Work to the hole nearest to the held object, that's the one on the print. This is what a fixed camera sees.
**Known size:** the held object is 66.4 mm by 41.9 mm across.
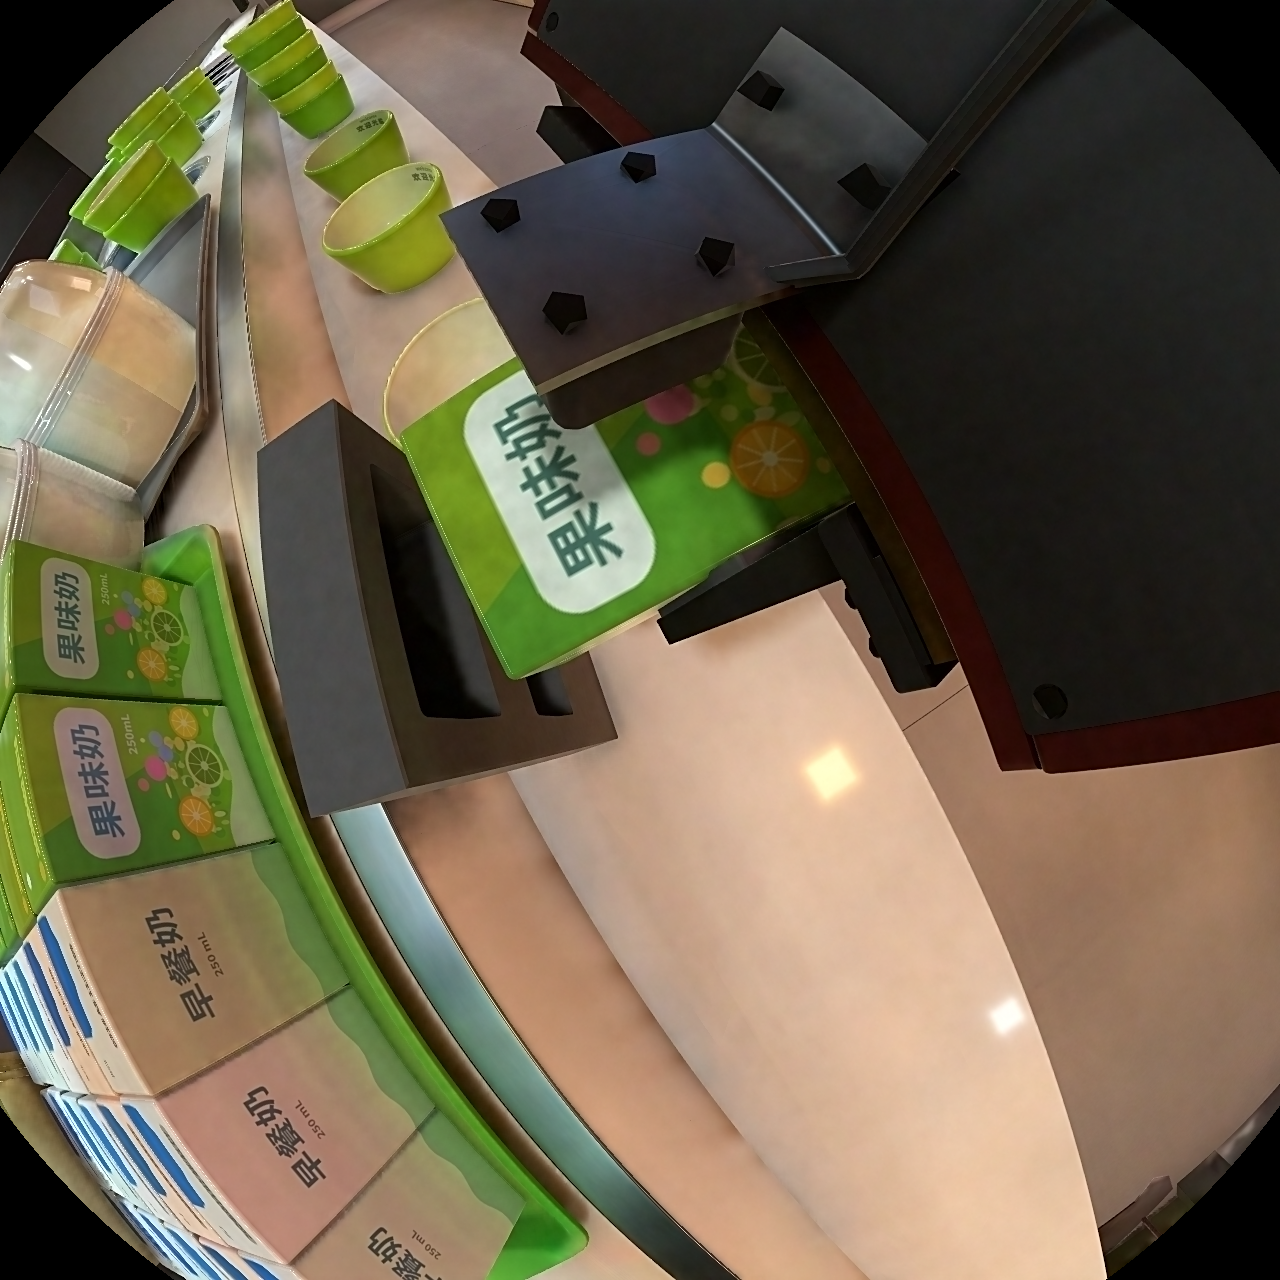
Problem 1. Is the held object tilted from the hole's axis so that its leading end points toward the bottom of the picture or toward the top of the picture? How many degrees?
7 deg down
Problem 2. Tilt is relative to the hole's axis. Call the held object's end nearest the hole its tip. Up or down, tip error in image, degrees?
Down 7°
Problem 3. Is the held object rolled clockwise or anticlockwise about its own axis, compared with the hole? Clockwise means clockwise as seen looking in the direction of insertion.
anticlockwise
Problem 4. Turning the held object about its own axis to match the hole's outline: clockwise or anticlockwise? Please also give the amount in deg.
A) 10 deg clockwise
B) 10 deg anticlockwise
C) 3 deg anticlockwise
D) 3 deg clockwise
A
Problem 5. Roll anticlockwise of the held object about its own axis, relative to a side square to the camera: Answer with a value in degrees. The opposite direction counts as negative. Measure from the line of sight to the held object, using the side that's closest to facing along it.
-17
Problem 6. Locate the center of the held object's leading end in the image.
[481, 558]
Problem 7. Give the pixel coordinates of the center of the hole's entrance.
[435, 595]
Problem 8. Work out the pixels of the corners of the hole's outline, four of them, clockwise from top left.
[368, 459], [447, 512], [503, 717], [423, 719]
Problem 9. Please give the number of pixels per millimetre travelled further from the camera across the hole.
1.6
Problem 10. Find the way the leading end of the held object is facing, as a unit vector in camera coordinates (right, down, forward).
[-0.88, 0.46, 0.14]
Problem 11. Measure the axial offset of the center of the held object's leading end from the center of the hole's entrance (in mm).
15.9
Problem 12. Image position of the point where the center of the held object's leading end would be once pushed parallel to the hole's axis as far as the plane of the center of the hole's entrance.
[430, 582]
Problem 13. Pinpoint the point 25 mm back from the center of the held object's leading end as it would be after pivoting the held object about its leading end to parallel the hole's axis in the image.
[570, 519]
